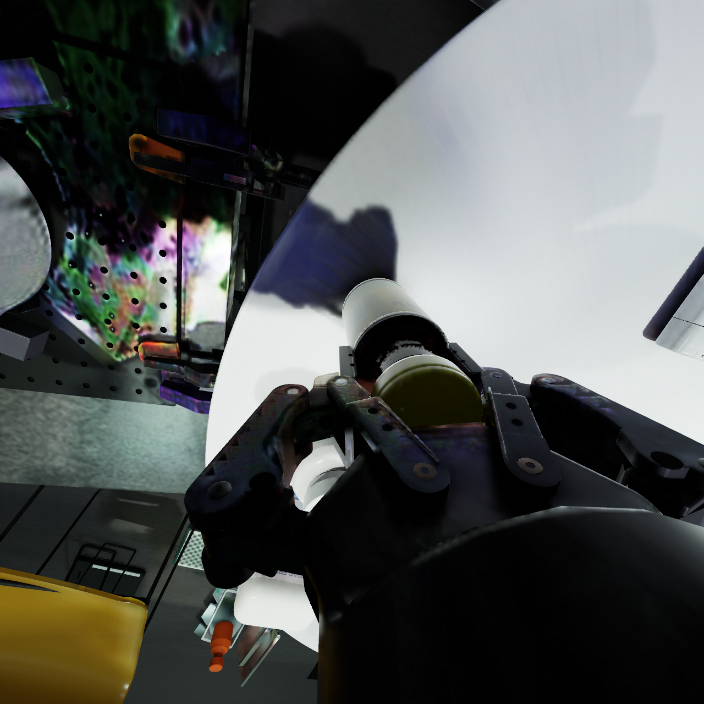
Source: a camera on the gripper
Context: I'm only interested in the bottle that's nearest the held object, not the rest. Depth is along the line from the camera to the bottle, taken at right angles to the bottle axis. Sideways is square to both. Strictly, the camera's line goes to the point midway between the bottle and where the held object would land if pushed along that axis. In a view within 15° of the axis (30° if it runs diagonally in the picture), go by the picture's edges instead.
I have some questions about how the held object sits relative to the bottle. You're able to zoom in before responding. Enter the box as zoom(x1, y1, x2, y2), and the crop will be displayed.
zoom(320, 290, 500, 470)
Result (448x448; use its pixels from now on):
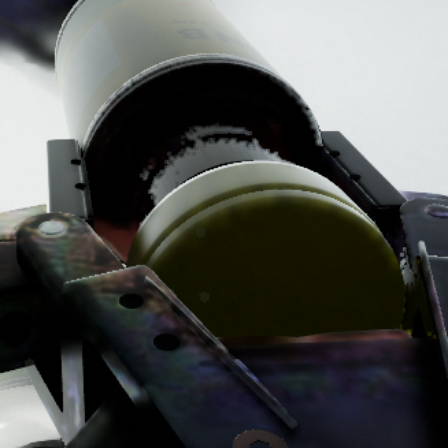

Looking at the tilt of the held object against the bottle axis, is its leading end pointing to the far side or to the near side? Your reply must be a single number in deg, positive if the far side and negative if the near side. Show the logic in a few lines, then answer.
Leading end at (247, 273)
10 mm back along its center line: (264, 309)
If it were straight, that would be at (266, 311)
The difference has a component of 2.9 px to the near side
At about 5.28 px/mm, that's 2.9 / 5.28 = 0.5 mm
Its back end leans asin(0.5 / 10) = 3° that way, so its leading end points to the far side
Final answer: 3

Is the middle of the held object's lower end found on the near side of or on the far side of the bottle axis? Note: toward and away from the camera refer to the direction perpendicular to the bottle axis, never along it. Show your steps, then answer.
Leading end at (247, 273), bottle at (236, 244)
Gap along the axis ≈ 10.8 mm
Pushed straight on, it lands at (229, 238)
Its miss has a component of 8.2 px to the near side
Scale that way ≈ 4.78 px/mm
Offset = 8.2 / 4.78 = 1.7 mm
Final answer: Near side

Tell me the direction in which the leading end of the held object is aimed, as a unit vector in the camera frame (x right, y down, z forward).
[-0.06, -0.39, 0.92]

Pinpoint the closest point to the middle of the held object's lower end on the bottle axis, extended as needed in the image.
(254, 279)
